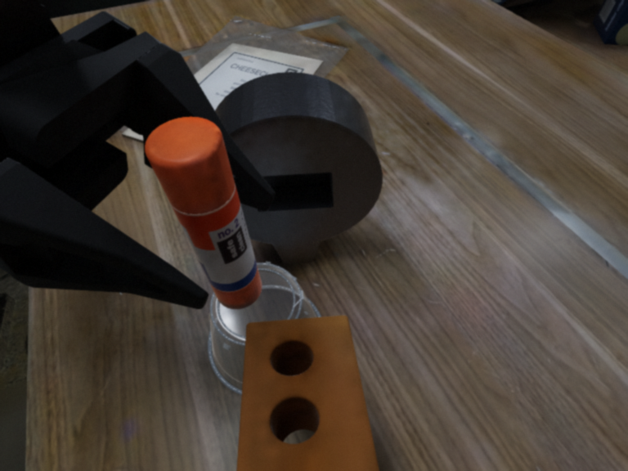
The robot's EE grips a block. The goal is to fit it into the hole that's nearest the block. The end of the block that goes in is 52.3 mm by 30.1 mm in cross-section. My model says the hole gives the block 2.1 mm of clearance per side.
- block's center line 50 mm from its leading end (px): (306, 436)
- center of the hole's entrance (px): (293, 193)

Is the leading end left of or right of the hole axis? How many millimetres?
left, 1 mm

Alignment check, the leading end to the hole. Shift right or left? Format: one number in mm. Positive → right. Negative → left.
1
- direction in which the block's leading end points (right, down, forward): [-0.08, -0.61, 0.79]

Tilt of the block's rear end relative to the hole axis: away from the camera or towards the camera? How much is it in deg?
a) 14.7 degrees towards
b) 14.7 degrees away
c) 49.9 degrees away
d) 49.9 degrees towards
a
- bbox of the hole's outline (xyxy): [248, 172, 335, 212]
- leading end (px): (300, 336)
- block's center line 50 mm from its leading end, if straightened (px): (306, 445)
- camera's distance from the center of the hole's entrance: 25.9 cm
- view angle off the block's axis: 52.9 degrees
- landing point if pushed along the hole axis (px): (292, 192)
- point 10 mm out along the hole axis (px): (293, 203)

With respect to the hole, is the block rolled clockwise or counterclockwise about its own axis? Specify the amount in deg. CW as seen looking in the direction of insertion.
clockwise, 0.1 degrees
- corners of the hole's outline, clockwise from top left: (248, 177), (335, 172), (333, 207), (255, 212)
